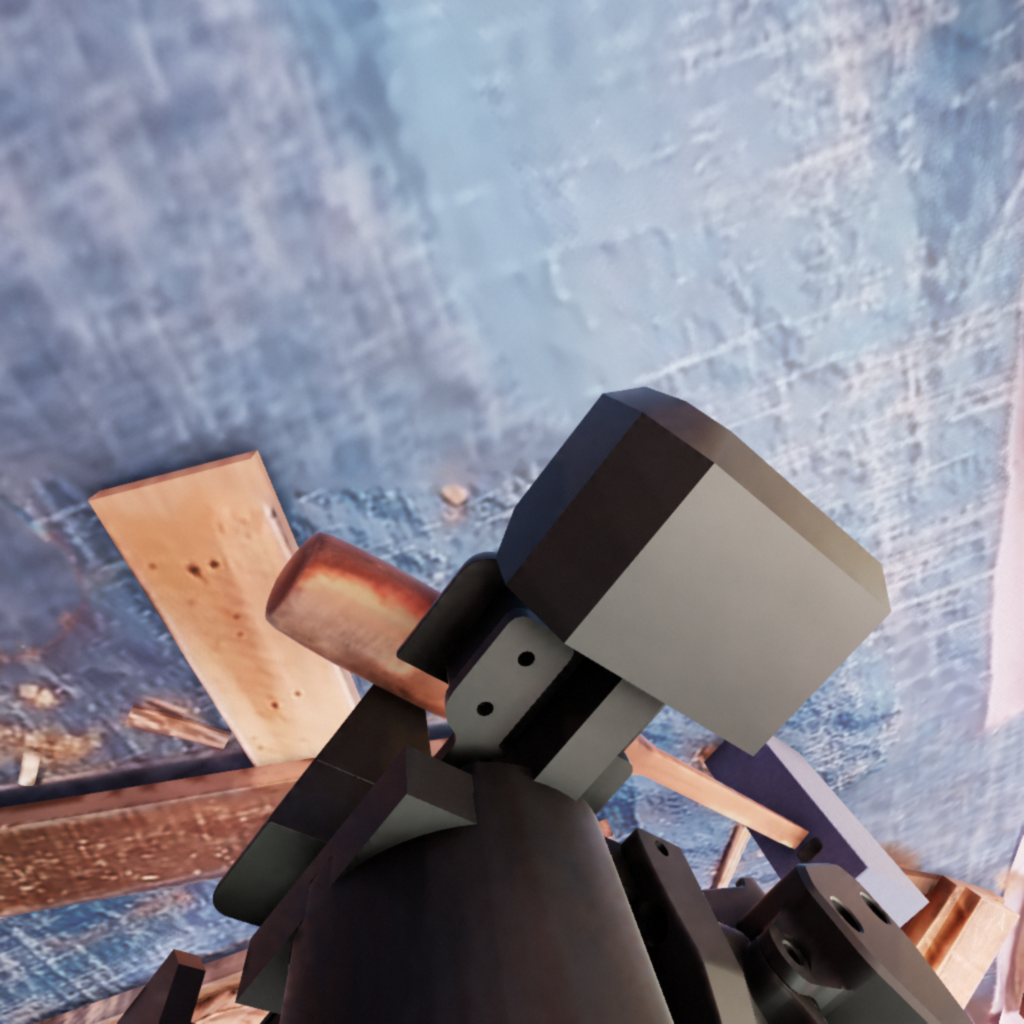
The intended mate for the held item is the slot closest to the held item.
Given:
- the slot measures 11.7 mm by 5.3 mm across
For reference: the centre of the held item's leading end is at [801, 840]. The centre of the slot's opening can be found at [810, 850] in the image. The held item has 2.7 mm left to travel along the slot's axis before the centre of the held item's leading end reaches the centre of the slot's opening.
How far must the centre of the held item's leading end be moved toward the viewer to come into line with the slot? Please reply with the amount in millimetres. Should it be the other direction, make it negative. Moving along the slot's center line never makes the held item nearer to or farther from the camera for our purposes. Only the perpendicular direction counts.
3.4
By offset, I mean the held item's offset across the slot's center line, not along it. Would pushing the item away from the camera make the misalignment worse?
Yes
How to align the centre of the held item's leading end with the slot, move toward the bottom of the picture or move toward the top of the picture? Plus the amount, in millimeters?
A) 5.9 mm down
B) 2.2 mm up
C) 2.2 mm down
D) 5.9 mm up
C
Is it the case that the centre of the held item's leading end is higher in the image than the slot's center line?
Yes
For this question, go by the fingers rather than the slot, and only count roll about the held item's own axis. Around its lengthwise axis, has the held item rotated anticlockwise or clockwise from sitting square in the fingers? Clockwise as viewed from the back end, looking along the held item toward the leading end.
Anticlockwise
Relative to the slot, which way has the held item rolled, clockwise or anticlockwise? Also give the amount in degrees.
Anticlockwise, 6°
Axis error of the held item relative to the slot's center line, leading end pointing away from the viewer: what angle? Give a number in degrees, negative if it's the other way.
-1
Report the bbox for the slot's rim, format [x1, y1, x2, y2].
[798, 838, 821, 862]
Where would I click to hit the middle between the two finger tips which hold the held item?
[433, 625]
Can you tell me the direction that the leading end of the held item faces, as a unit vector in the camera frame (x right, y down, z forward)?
[0.77, 0.53, 0.37]
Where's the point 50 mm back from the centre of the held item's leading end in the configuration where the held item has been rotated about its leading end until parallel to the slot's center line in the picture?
[733, 802]
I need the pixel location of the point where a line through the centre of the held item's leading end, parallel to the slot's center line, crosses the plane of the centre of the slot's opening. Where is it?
[804, 842]
